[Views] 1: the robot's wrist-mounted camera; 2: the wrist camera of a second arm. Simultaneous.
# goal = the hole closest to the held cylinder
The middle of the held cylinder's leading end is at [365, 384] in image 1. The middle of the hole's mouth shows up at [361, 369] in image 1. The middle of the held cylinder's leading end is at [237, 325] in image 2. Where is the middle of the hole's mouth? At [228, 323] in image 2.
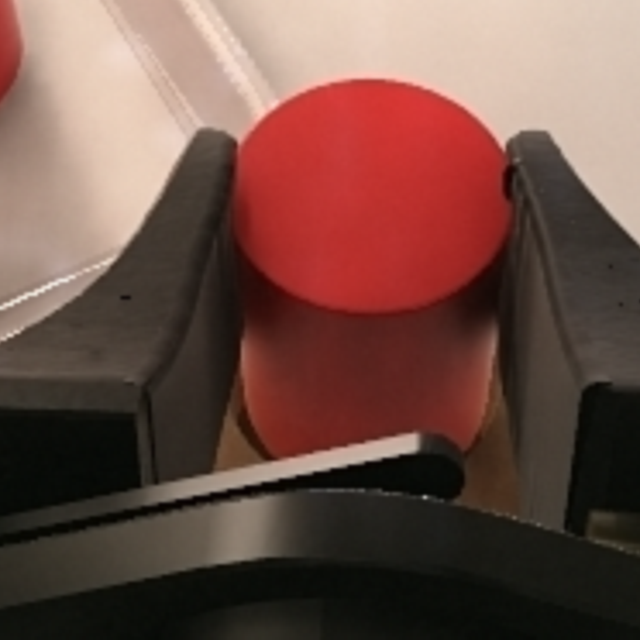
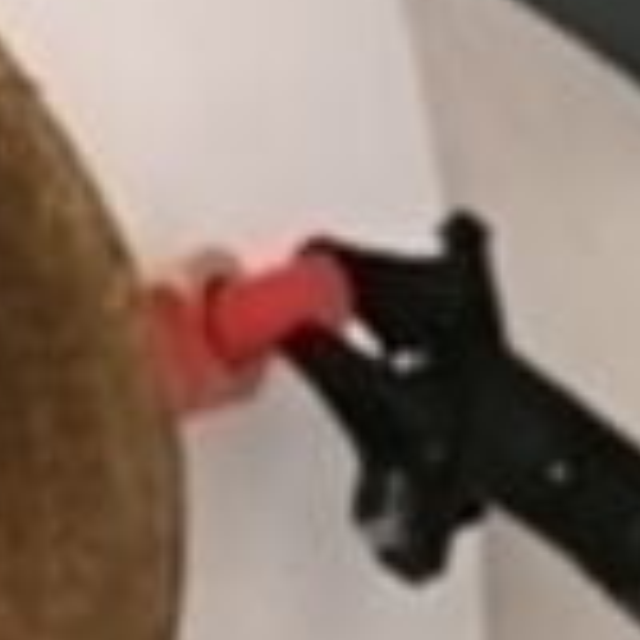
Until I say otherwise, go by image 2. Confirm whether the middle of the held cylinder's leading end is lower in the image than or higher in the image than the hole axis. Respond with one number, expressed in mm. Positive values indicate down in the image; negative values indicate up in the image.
2.1
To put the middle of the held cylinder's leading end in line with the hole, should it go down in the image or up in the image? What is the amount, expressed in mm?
Up, 2.1 mm
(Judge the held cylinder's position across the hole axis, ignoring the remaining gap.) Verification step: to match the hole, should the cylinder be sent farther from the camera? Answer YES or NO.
NO
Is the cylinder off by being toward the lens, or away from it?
Away from the lens, 3.0 mm.
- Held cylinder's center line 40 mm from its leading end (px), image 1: [368, 230]
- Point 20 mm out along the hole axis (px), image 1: [365, 298]
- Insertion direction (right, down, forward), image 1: [0.02, 0.59, 0.80]
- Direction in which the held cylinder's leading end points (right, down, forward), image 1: [0.04, 0.60, 0.80]
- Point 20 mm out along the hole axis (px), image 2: [266, 310]
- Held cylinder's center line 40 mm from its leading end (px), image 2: [312, 300]
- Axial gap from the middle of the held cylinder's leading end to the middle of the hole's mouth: 2.0 mm
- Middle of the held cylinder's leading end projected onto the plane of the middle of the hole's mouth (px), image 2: [233, 326]
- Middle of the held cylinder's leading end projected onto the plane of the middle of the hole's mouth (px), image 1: [365, 391]
